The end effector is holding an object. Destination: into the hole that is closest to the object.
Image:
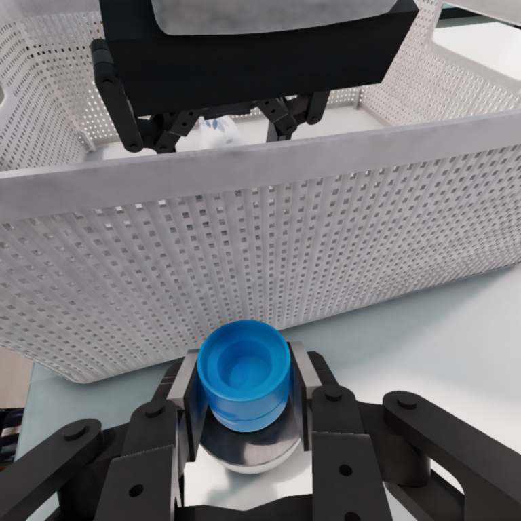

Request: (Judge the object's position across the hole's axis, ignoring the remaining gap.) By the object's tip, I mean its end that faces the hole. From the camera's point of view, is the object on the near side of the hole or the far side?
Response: The near side.

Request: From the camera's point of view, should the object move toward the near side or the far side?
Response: Toward the far side.

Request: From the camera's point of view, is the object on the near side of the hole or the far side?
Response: The near side.

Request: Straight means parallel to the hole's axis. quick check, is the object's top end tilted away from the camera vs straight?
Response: yes
